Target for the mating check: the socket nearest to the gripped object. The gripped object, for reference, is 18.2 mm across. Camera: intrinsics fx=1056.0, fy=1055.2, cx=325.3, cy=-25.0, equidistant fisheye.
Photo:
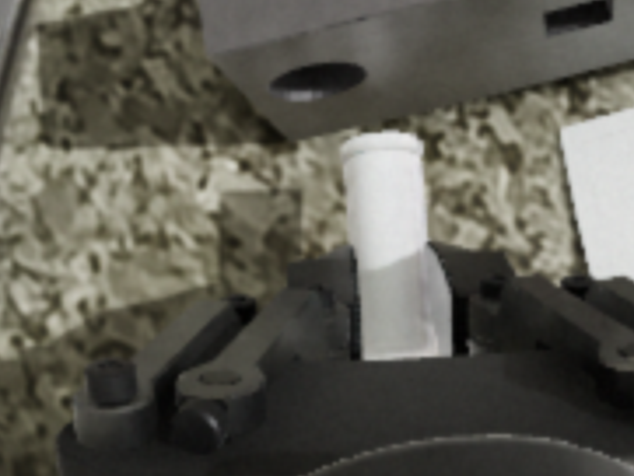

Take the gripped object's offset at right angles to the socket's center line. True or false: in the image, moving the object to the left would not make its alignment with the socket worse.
True
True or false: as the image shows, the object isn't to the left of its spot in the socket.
True
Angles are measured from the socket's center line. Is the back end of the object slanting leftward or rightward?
It slants leftward.
